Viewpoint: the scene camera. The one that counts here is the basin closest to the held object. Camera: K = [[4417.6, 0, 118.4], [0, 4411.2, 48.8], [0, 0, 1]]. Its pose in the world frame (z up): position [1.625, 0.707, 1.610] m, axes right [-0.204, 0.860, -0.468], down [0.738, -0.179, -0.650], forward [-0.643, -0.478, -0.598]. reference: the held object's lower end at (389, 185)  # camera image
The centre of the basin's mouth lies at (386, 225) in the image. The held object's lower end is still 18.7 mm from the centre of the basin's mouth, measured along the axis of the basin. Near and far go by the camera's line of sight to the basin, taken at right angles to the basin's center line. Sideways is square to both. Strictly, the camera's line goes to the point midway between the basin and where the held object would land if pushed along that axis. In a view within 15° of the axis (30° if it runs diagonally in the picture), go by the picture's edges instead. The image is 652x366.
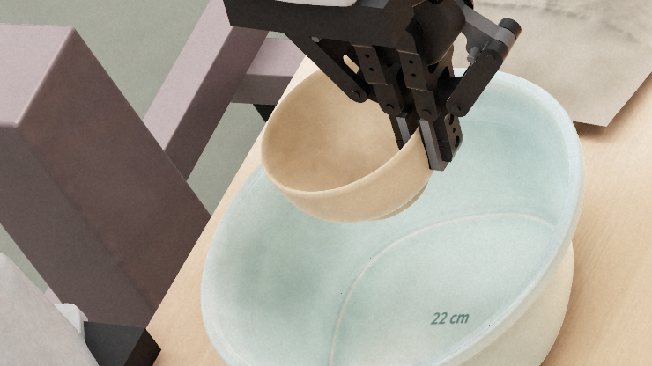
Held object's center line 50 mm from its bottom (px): (347, 124)
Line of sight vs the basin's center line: 49 deg
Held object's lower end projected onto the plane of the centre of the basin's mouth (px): (404, 207)
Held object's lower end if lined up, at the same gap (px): (371, 203)
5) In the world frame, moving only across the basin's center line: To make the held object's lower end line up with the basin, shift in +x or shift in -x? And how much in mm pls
+x, 10.8 mm
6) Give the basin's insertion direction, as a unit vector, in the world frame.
[0.00, 0.00, -1.00]
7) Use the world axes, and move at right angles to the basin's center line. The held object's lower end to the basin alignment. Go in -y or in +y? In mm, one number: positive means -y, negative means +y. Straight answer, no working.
8.5
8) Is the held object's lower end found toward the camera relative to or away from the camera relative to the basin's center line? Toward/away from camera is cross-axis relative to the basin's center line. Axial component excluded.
Away
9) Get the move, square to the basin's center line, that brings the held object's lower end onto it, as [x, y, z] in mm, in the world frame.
[10.8, -8.5, 0.0]
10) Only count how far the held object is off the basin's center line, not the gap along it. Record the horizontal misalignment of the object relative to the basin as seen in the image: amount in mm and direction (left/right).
13.2 mm right
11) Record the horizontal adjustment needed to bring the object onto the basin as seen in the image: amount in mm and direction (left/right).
13.2 mm left
